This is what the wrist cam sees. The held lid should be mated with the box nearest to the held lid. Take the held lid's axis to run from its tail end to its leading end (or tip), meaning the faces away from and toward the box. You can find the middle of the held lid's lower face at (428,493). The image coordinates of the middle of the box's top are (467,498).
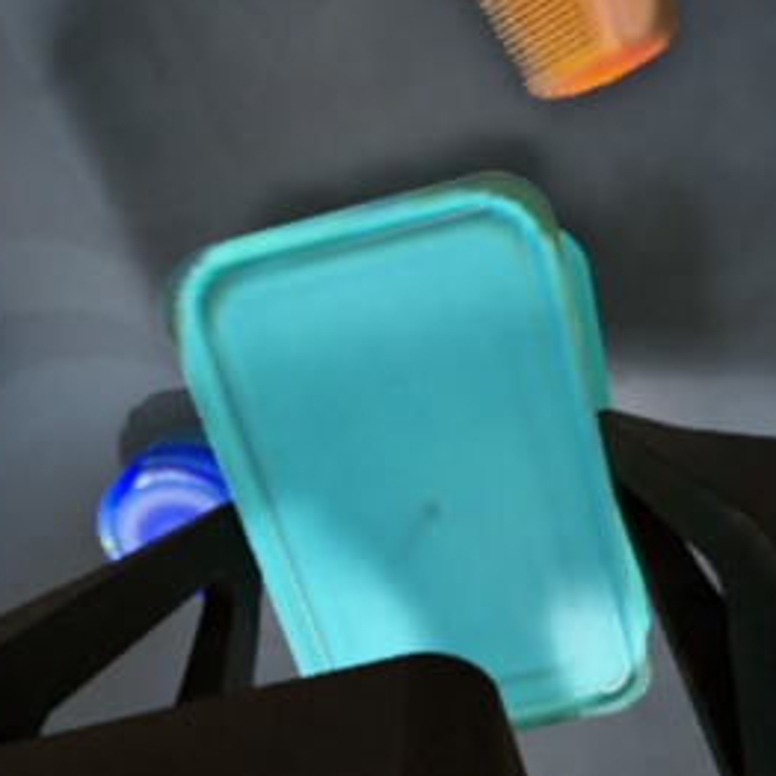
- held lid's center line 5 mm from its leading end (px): (427,505)
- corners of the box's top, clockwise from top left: (222,299), (581,212), (654,651), (383,708)
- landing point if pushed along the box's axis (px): (430,457)
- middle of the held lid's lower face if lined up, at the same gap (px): (469,537)

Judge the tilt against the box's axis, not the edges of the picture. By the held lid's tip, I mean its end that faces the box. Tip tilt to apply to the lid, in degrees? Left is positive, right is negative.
+2°

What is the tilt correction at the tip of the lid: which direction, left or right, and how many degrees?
Left, 2°

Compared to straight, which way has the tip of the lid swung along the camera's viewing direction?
Away from the camera

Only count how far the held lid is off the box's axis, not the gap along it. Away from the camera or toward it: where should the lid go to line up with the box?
Away from it

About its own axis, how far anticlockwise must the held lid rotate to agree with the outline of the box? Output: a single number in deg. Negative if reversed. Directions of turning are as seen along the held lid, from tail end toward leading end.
-1
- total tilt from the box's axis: 7°
